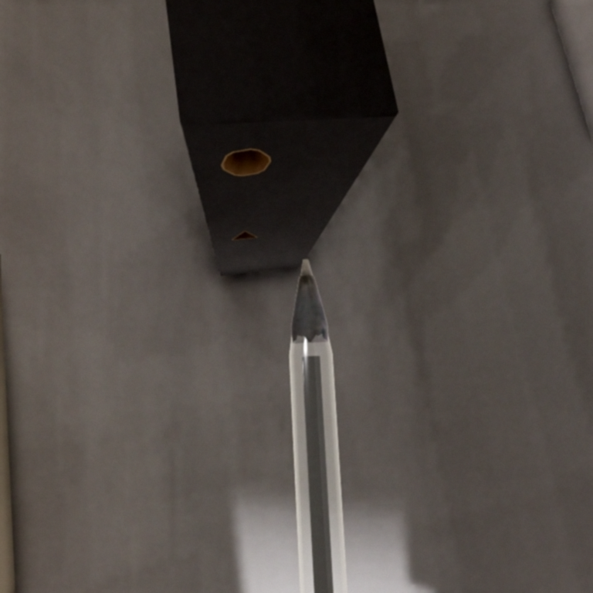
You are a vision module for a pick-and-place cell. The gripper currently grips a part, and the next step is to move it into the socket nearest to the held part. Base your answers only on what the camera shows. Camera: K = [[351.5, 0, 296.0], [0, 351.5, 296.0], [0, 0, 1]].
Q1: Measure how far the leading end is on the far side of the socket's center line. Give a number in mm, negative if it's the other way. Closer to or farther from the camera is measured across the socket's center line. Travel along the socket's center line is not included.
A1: -3.4
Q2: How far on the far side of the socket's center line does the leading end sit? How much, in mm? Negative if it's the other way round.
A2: -3.4
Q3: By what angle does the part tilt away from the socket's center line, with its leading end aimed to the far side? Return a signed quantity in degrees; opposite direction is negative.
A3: -1.1
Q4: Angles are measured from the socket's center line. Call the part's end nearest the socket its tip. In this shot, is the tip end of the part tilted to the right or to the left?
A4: It's tilted to the right.
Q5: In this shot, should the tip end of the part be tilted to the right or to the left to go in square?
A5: It should be tilted to the left.
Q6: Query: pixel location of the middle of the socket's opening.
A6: [246, 163]
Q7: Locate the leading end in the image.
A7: [305, 259]
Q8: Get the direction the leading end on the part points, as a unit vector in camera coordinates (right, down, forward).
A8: [-0.05, -0.99, 0.13]
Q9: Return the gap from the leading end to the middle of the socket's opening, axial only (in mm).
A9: 22.5
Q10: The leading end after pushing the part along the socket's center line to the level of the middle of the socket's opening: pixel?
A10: [286, 147]
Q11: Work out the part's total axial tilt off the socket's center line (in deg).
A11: 6.2
